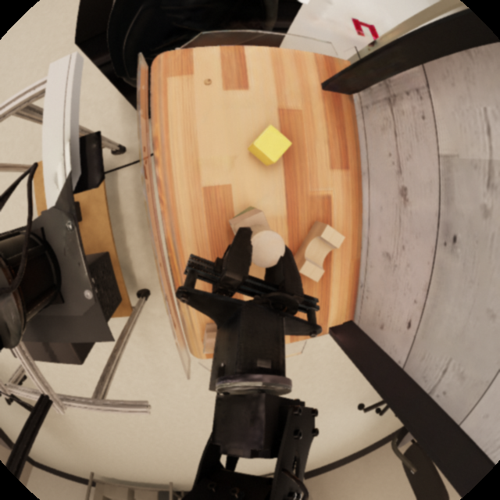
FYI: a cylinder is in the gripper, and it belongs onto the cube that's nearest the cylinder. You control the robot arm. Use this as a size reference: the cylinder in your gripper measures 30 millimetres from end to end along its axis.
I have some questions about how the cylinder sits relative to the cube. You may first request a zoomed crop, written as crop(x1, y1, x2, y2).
crop(210, 190, 320, 300)
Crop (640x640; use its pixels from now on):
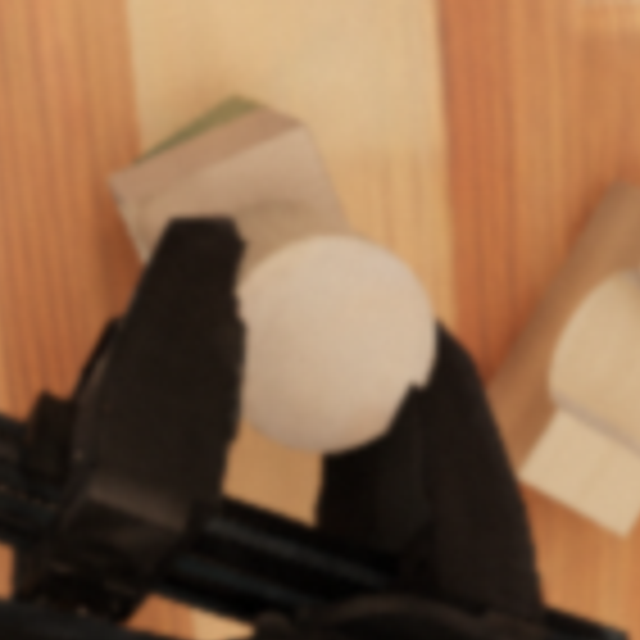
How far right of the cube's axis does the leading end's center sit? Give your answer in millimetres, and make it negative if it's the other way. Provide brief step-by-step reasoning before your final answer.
Leading end at [275, 294], cube at [257, 255]
Gap along the axis ≈ 1.2 mm
Pushed straight on, it lands at [273, 292]
Its miss has a component of 16.3 px right
Scale that way ≈ 6.73 px/mm
Offset = 16.3 / 6.73 = 2.4 mm
Answer: 2.4
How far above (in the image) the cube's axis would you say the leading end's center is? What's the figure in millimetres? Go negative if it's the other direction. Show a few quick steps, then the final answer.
Leading end at [275, 294], cube at [257, 255]
Gap along the axis ≈ 1.2 mm
Pushed straight on, it lands at [273, 292]
Its miss has a component of 37.5 px down in the image
Scale that way ≈ 6.73 px/mm
Offset = 37.5 / 6.73 = 5.6 mm
Answer: -5.6
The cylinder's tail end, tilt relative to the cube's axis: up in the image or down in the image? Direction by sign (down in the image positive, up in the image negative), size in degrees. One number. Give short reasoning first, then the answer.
Leading end at [275, 294]
20 mm back along its center line: [310, 327]
If it were straight, that would be at [308, 328]
The difference has a component of 0.5 px up in the image
At about 7.42 px/mm, that's 0.5 / 7.42 = 0.1 mm
Its tail end leans asin(0.1 / 20) = 0° that way
Answer: 0
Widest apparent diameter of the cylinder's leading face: 192 px
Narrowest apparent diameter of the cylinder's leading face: 182 px
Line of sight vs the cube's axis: 16 deg
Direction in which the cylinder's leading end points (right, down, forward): [-0.19, -0.26, 0.95]
